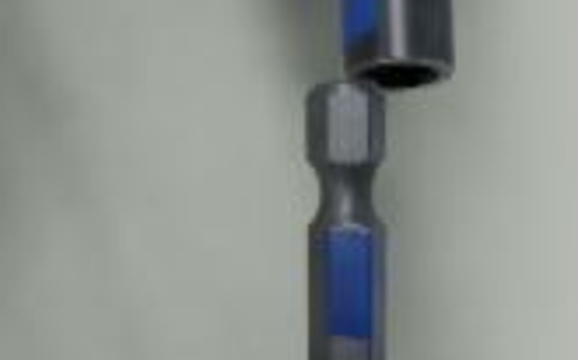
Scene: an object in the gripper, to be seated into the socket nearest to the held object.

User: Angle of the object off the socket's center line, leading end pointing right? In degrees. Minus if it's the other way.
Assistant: 1.4
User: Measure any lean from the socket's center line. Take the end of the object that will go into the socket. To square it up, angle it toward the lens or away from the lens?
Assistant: Away from the lens
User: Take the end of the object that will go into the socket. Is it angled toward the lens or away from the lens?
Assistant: Toward the lens
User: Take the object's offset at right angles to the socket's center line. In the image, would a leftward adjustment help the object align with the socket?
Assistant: No
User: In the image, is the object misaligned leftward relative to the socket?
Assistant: Yes
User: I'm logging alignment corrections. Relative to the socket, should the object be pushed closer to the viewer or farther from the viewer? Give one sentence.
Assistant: It should be pushed farther from the viewer.
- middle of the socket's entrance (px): [398, 77]
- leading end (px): [345, 82]
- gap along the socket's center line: 1.2 mm
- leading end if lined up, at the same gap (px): [399, 90]
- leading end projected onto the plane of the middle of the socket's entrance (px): [345, 69]
